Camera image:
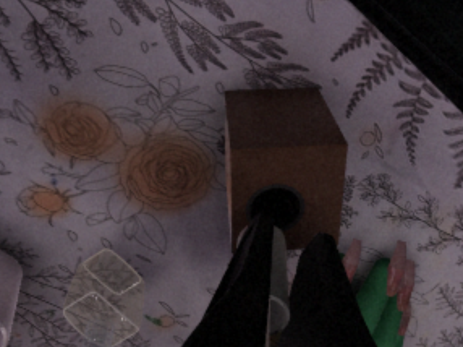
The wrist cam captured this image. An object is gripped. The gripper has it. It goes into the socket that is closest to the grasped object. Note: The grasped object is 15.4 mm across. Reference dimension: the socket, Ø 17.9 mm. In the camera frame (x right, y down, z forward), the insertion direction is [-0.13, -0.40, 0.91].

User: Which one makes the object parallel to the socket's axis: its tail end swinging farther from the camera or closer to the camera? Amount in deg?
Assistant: Farther, 2 degrees
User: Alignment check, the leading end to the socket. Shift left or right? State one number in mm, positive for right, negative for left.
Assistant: 6.6
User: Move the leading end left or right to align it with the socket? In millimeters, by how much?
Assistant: Right, 6.6 mm
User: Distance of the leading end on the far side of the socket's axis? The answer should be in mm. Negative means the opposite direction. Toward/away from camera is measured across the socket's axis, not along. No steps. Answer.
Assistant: -1.2
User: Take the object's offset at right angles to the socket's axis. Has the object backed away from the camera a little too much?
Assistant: No
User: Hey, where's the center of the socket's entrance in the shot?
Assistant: (275, 209)
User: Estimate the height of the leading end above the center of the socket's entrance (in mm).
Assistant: 15.8 mm
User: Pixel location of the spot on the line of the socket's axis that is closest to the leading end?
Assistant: (281, 239)
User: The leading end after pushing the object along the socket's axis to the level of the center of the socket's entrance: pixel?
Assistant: (256, 210)
